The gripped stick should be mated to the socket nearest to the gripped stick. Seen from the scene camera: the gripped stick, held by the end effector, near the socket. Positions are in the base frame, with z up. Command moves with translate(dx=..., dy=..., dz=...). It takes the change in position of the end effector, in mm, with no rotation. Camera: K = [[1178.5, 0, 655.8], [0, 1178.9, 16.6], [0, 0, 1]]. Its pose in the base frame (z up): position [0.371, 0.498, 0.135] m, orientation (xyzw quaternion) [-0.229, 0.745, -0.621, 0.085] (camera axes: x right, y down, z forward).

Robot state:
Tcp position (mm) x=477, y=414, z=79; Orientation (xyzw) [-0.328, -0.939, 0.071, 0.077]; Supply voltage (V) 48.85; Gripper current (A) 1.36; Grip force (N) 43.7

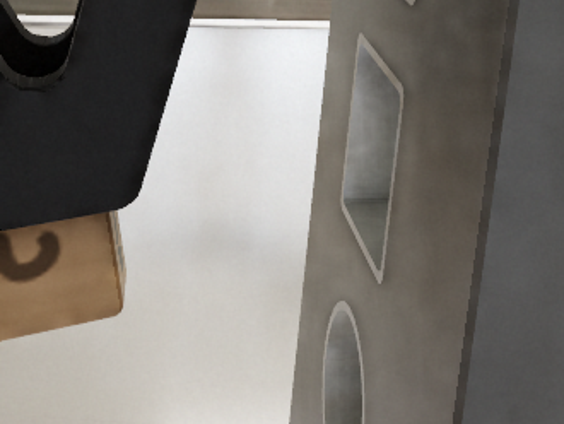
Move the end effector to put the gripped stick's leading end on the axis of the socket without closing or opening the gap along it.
translate(dx=-2, dy=1, dz=8)
